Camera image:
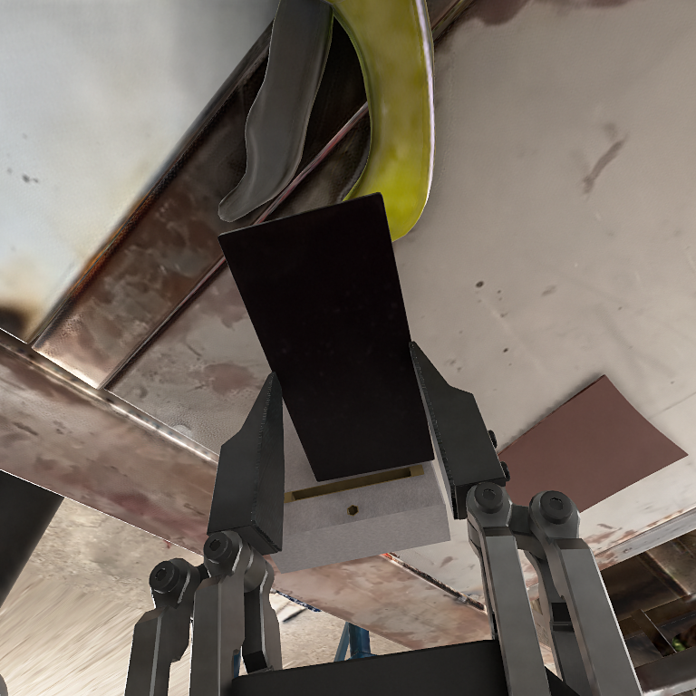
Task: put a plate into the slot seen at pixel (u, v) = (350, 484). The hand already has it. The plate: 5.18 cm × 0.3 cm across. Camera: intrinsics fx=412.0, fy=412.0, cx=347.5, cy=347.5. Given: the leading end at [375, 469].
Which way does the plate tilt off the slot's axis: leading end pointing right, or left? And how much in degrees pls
0°
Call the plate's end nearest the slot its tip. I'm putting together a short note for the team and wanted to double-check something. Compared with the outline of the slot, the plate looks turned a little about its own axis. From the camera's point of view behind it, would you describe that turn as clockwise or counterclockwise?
Clockwise
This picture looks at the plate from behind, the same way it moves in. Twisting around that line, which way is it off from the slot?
Clockwise.
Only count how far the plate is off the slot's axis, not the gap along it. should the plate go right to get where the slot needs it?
no
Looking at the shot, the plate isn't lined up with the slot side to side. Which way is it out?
Right
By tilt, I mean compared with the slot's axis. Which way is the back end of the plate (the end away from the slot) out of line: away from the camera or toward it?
Away from the camera
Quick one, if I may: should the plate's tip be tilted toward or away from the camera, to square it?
Away
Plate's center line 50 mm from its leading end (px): [346, 375]
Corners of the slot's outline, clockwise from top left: [291, 492], [409, 467], [411, 476], [291, 501]
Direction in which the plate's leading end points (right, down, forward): [0.24, 0.84, 0.49]
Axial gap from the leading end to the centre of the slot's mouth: 4.8 mm
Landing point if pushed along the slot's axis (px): [377, 476]
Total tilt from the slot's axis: 4°
